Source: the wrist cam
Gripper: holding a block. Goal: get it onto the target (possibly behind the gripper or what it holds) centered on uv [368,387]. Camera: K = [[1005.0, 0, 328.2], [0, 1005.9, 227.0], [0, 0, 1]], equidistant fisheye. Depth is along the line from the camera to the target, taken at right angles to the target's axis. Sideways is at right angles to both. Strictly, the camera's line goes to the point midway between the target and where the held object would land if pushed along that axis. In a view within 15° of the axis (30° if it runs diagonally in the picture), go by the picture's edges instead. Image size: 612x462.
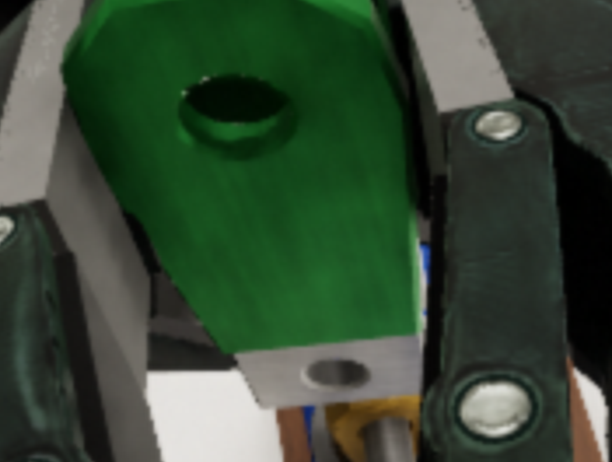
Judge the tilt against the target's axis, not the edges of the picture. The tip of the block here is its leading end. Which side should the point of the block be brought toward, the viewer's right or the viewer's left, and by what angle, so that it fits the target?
The viewer's right, 5.0°
